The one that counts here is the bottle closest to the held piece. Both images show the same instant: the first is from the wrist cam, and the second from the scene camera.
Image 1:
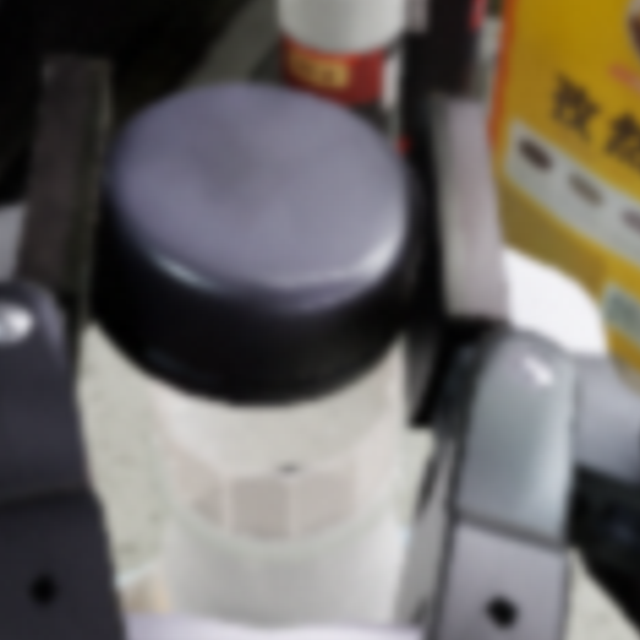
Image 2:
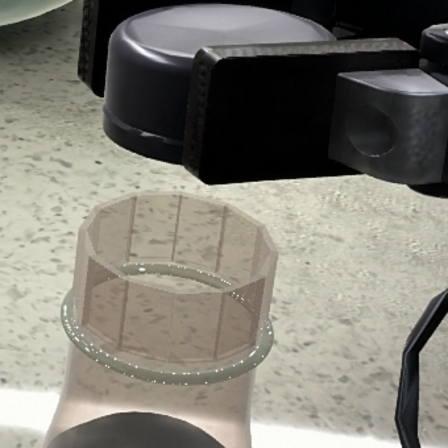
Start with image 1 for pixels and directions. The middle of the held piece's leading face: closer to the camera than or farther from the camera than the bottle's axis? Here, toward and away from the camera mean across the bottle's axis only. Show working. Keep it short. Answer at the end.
Image 1: leading end at (247, 280), bottle at (277, 374)
Image 2: leading end at (220, 129), bottle at (178, 240)
Let g be the gap along the axis, d the offset away from image 1's camera, and s the offset to the right in image 1
s ≈ -3.5 mm
In image 1 it looks 12.0 mm out along the axis: 0.62 g + 0.79 d + 0.01 s = 12.0
In image 2 it looks 19.8 mm out along the axis: 0.86 g - 0.24 d + 0.45 s = 19.8
Solving: g = 23.9 mm, d = -3.5 mm
So: Closer

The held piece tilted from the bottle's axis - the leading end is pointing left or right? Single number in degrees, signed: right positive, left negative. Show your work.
Leading end at (247, 280)
10 mm back along its center line: (258, 225)
If it were straight, that would be at (245, 225)
The difference has a component of 13.2 px right
At about 8.26 px/mm, that's 13.2 / 8.26 = 1.6 mm
Its rear end leans asin(1.6 / 10) = 9° that way, so its leading end points left
So: -9

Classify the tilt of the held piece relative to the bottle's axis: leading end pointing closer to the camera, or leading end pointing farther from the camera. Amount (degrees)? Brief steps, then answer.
If it were straight, the held piece would be seen about 42° from end-on
It's seen about 43° from end-on
Its rear end leans 43 - 42 = 1° farther from the camera, so its leading end points closer to the camera
So: Closer, 1°
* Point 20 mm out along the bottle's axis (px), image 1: (275, 279)
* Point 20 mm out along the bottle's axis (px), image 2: (191, 141)
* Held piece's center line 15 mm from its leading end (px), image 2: (224, 46)
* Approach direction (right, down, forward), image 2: [-0.09, 0.89, 0.44]
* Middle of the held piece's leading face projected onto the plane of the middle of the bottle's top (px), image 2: (204, 248)
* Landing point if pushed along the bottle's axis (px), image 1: (252, 395)

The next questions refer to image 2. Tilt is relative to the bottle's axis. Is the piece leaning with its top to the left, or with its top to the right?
Top to the left
